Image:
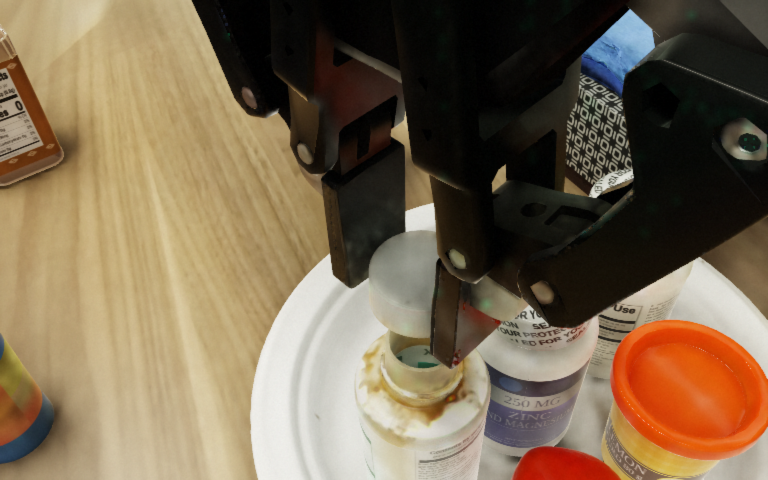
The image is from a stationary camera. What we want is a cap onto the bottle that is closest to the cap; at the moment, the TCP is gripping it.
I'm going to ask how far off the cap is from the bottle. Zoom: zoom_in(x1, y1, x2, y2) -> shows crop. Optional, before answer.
zoom_in(350, 200, 550, 400)
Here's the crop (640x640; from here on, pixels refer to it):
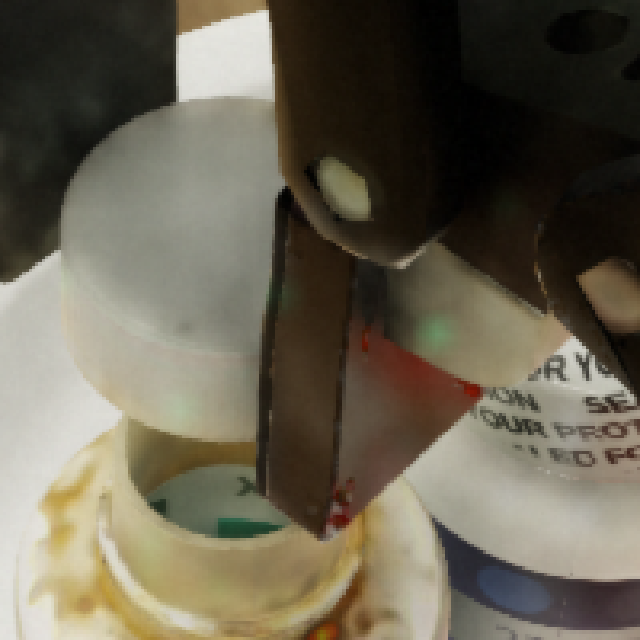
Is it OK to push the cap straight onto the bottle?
No. Move the cap 0.5 mm to the right and 3.7 mm further from the camera. Then guide it straight on.
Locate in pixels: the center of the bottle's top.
[230, 447]
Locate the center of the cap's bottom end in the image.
[227, 306]
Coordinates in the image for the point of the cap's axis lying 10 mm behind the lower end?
[228, 226]
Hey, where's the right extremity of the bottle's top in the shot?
[351, 450]
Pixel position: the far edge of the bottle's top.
[232, 352]
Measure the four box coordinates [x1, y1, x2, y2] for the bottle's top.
[113, 354, 349, 549]
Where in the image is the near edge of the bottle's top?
[229, 550]
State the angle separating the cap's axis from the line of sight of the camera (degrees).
38.5°
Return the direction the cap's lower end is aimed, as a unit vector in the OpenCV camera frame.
[0.03, 0.68, 0.73]
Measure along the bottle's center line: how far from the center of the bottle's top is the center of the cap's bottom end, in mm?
24.6 mm
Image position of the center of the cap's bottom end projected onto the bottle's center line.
[234, 271]
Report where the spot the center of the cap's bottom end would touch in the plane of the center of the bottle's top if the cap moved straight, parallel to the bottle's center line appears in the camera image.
[224, 482]
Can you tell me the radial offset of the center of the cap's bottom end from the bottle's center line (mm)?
3.8 mm
